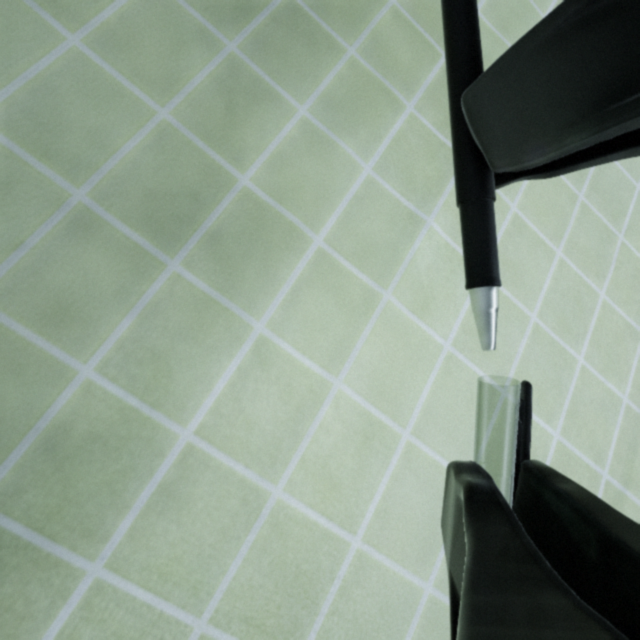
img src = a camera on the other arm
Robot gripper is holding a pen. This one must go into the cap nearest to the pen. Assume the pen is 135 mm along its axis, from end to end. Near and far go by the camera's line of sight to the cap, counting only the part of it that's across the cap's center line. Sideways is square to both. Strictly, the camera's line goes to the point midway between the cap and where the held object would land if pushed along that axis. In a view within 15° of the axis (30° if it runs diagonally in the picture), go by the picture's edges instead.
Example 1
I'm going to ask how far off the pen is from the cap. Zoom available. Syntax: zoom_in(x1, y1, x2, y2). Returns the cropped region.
zoom_in(390, 200, 590, 400)
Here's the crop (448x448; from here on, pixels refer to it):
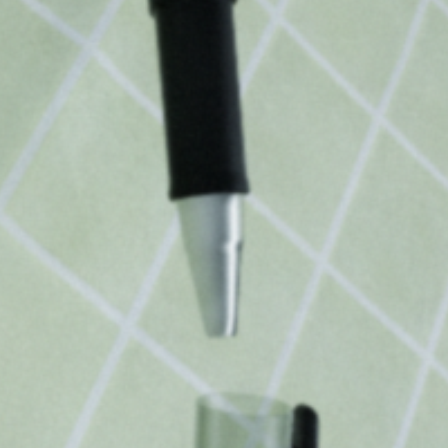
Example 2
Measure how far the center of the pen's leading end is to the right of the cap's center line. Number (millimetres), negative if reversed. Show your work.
Leading end at (221, 337), cap at (243, 403)
Gap along the axis ≈ 6.9 mm
Pushed straight in, it lands at (217, 398)
Its miss has a component of 26.5 px left
Scale that way ≈ 9.82 px/mm
Offset = 26.5 / 9.82 = 2.7 mm
So: -2.7
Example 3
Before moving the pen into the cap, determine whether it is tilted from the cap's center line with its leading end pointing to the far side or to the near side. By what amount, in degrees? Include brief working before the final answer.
If it were straight, the pen would be seen about 80° from end-on
It's seen about 88° from end-on
Its back end leans 88 - 80 = 8° to the far side, so its leading end points to the near side
So: near side, 8°
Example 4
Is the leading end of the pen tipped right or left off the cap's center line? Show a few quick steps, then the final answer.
Leading end at (221, 337)
30 mm back along its center line: (198, 67)
If it were straight, that would be at (237, 58)
The difference has a component of 40.1 px left
At about 9.81 px/mm, that's 40.1 / 9.81 = 4.1 mm
Its back end leans asin(4.1 / 30) = 8° that way, so its leading end points right
So: right
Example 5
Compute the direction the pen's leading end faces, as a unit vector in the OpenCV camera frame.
[0.06, 1.00, -0.05]
